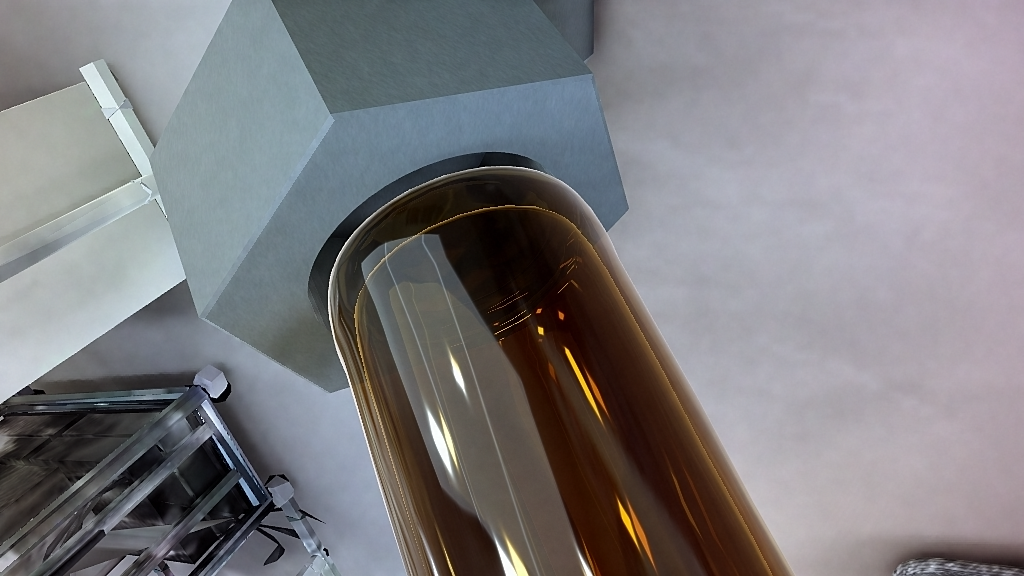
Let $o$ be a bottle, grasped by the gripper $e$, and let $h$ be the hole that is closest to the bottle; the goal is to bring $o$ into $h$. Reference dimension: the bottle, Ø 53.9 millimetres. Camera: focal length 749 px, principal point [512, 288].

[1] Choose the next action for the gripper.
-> Swing the bottle's tail end 6° right, pivoting on its leading end. Shift the bottle 3.1 mm left and 6.9 mm away from the camera. Then slide it straight in.
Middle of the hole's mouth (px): [443, 258]
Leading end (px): [457, 251]
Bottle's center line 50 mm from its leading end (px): [557, 488]
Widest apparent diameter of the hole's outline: 278 px
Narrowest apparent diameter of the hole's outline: 156 px
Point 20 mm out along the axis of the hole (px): [485, 333]
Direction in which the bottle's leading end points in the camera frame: [-0.36, -0.79, 0.50]
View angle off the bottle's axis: 56°
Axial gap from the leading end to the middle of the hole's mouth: 5.0 mm
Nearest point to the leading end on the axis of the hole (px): [453, 275]
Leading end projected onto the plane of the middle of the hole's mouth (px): [446, 233]
